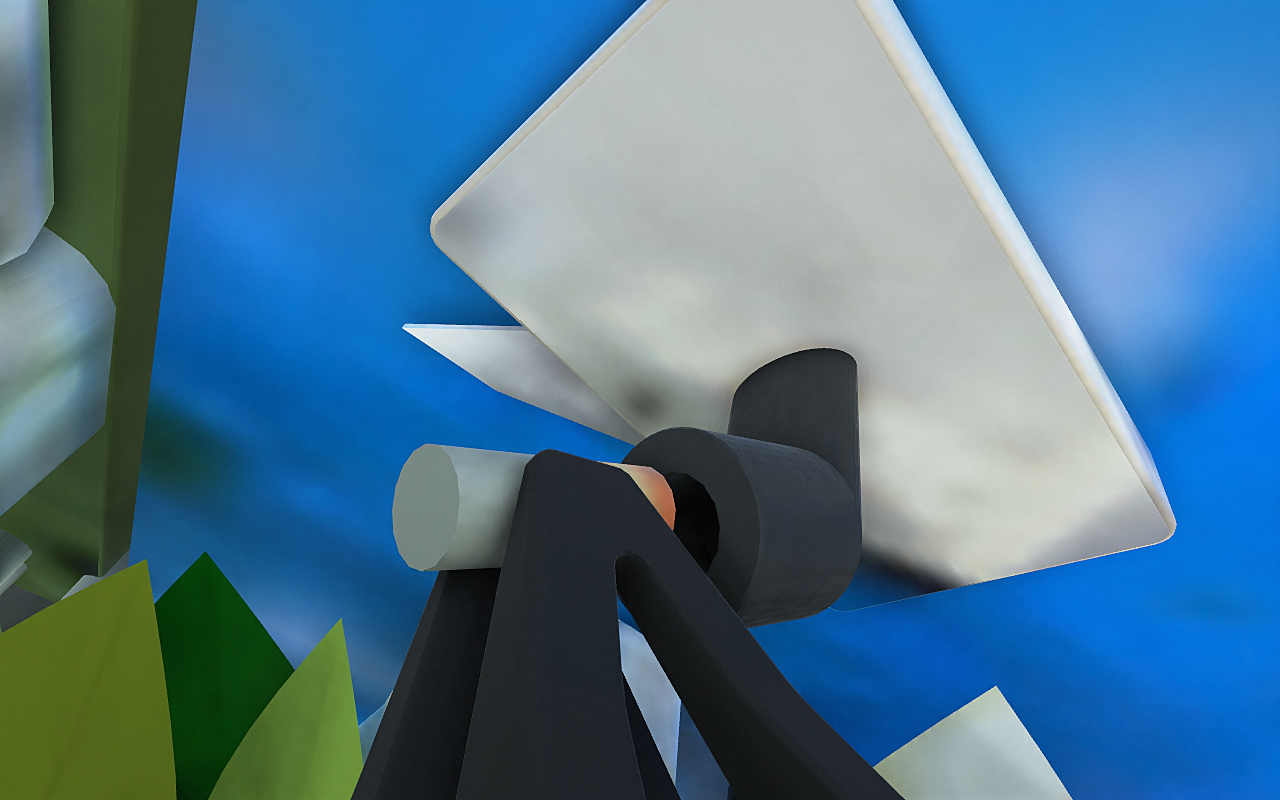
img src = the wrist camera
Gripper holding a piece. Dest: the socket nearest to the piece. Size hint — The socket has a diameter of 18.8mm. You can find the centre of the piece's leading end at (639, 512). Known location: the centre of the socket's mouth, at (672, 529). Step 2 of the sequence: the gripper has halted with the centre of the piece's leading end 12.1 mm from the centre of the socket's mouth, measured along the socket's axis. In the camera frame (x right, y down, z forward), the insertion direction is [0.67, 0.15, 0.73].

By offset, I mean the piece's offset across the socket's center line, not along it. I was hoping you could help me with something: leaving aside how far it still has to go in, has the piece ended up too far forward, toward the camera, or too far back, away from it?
forward
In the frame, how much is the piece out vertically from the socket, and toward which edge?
2.5 mm, toward the top edge
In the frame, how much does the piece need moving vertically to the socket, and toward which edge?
2.5 mm, toward the bottom edge
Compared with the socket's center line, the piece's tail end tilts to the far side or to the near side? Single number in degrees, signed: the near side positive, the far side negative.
0
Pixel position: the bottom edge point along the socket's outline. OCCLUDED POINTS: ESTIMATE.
(671, 589)
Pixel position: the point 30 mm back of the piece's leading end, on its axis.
(466, 507)
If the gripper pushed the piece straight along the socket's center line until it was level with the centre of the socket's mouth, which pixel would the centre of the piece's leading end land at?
(689, 514)
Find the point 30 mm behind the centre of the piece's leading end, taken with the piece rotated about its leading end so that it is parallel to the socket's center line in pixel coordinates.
(466, 505)
